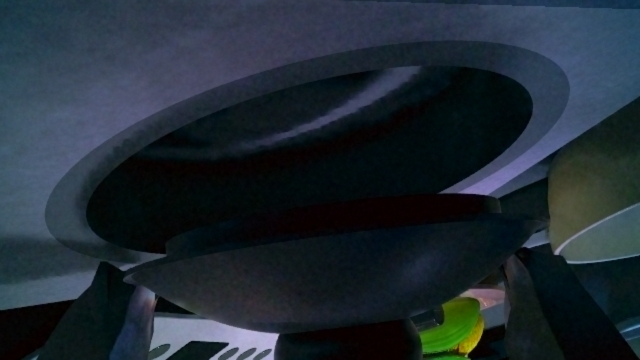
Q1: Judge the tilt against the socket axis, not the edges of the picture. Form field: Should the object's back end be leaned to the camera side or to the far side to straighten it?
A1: The back end should be leaned 8° to the camera side.

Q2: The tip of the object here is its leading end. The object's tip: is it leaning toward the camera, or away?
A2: toward

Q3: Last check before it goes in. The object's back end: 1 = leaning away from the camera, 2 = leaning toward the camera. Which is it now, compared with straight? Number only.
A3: 1

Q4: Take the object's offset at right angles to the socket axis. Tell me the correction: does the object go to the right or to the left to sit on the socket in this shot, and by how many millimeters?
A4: To the left, 0.6 millimeters

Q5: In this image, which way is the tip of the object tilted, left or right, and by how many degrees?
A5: Right, 8 degrees

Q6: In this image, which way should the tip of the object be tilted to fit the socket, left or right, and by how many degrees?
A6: Left, 8 degrees

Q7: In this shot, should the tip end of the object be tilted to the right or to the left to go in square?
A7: It should be tilted to the left.

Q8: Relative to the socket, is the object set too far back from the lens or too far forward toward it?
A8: Too far back from the lens, 4.0 mm.
